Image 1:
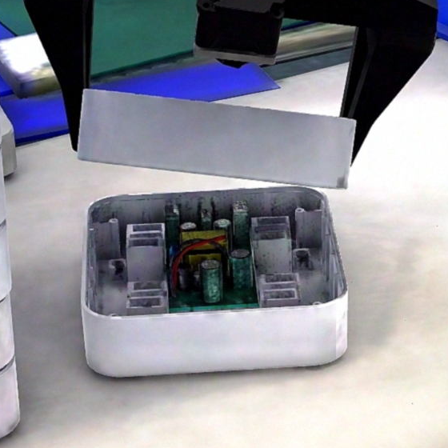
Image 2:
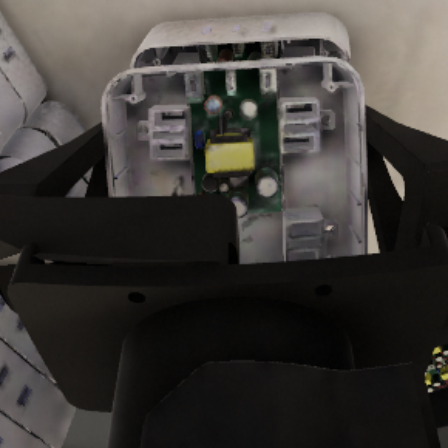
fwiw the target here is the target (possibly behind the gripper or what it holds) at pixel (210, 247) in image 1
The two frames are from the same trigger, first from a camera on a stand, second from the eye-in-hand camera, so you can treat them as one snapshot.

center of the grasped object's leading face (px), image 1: [209, 174]
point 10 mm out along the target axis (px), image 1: [209, 223]
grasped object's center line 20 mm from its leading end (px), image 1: [215, 118]
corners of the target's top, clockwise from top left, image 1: [83, 195], [325, 182], [353, 305], [78, 321]
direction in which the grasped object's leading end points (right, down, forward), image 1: [-0.11, 0.99, 0.02]
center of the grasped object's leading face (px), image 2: [238, 179]
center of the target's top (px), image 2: [246, 136]
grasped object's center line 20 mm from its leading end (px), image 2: [237, 191]
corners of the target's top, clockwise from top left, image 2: [122, 45], [350, 32], [355, 213], [164, 213]
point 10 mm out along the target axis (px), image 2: [243, 149]
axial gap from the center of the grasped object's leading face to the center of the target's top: 2.99 cm
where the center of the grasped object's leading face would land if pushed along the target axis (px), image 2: [248, 135]
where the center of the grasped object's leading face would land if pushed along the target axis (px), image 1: [212, 247]
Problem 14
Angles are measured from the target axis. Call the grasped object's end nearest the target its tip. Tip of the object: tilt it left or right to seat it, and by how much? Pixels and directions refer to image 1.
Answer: Right by 8.9°
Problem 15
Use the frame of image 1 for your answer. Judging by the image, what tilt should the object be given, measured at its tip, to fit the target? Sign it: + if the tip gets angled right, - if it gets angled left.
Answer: 8.9°
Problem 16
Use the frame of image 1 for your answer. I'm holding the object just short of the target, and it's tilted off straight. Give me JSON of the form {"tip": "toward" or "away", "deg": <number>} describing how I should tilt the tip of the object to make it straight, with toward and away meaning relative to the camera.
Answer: {"tip": "away", "deg": 25.9}
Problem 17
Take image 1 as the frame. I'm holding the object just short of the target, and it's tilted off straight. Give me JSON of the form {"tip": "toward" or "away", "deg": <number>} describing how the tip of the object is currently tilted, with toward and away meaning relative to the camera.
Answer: {"tip": "toward", "deg": 25.9}
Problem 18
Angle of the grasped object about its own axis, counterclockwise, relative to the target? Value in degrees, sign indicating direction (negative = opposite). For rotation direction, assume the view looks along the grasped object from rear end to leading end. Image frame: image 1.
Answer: -1.6
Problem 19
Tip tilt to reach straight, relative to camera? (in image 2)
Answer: 27.2° toward the camera.
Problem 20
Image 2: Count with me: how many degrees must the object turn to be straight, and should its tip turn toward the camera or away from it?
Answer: 27.2 degrees, toward the camera.
